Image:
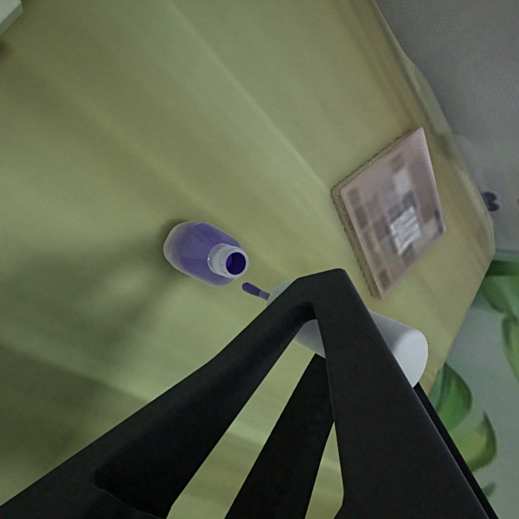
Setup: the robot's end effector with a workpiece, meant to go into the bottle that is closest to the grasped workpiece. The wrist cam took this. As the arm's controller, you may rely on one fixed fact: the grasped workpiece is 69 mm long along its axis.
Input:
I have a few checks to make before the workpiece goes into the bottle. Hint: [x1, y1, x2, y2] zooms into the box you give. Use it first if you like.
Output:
[200, 230, 300, 330]
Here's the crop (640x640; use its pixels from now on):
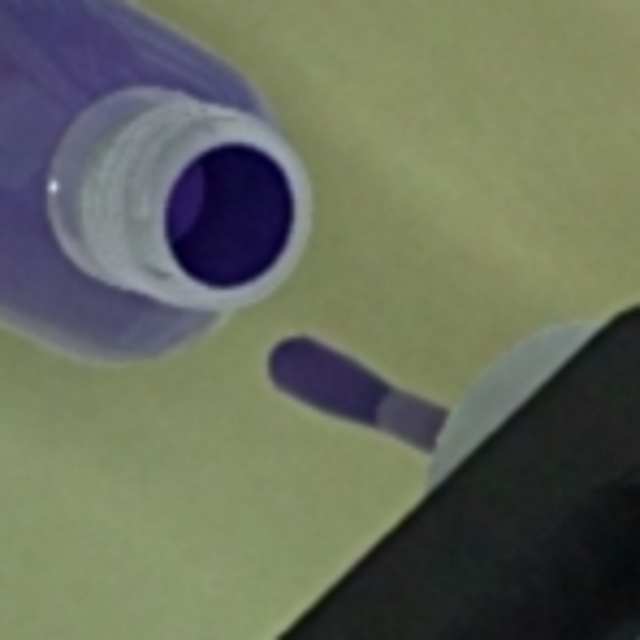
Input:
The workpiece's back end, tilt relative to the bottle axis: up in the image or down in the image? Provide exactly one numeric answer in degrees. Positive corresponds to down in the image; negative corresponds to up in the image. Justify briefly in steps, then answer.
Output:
Leading end at (287, 361)
10 mm back along its center line: (374, 402)
If it were straight, that would be at (374, 399)
The difference has a component of 3.2 px down in the image
At about 17.87 px/mm, that's 3.2 / 17.87 = 0.2 mm
Its back end leans asin(0.2 / 10) = 1° that way, so its leading end points up in the image
Final answer: 1
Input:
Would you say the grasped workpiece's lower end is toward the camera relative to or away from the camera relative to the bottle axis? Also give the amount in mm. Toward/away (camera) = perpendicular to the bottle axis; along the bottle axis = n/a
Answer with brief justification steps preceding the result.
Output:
Leading end at (287, 361), bottle at (231, 216)
Gap along the axis ≈ 6.0 mm
Pushed straight in, it lands at (239, 341)
Its miss has a component of 51.8 px away from the camera
Scale that way ≈ 13.84 px/mm
Offset = 51.8 / 13.84 = 3.7 mm
Final answer: 3.7 mm away
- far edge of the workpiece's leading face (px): (313, 370)
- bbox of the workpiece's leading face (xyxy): [258, 329, 315, 394]
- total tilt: 1°
